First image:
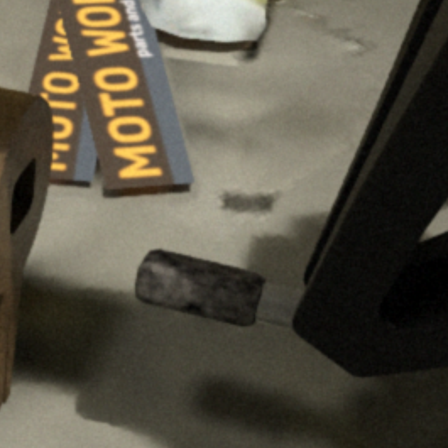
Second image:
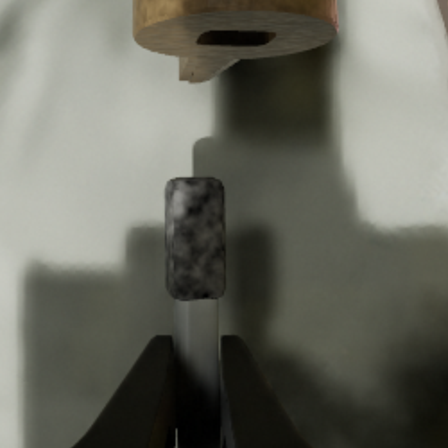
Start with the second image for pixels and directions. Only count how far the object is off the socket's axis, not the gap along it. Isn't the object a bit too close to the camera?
No

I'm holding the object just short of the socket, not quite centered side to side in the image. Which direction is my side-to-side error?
Leftward.

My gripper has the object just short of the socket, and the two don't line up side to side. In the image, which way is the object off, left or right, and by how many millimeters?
Left, 7.3 mm
